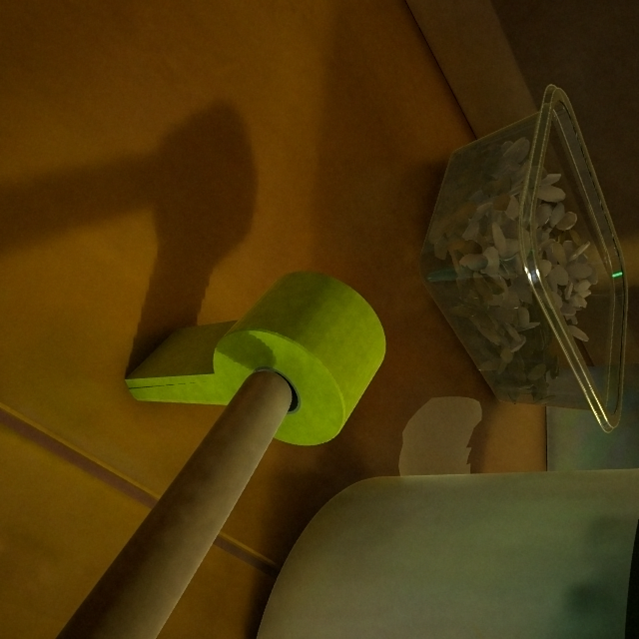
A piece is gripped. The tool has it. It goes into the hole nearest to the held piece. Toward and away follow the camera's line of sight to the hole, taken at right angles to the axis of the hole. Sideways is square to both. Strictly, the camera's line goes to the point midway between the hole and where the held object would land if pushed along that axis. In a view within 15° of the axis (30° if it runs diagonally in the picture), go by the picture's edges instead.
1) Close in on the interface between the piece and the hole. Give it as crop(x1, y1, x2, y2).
crop(140, 300, 380, 540)
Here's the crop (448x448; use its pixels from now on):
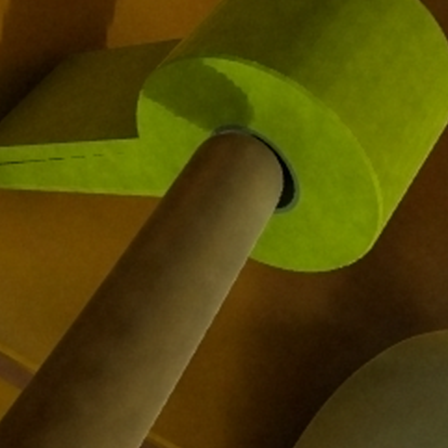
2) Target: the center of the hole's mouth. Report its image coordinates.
(253, 170)
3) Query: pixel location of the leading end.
(246, 162)
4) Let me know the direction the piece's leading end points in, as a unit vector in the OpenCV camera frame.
[0.30, -0.49, 0.82]
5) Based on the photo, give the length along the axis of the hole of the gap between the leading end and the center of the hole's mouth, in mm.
7 mm
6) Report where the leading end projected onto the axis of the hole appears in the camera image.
(227, 203)
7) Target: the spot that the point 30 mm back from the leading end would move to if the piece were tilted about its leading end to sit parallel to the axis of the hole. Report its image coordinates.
(107, 342)
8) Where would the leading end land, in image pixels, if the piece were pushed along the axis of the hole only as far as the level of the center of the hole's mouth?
(272, 128)
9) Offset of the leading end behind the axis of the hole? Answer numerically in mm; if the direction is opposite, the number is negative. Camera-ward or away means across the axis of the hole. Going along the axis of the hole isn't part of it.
-9
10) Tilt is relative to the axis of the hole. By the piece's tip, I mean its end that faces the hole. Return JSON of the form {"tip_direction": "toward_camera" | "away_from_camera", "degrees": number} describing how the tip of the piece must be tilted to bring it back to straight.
{"tip_direction": "toward_camera", "degrees": 11}
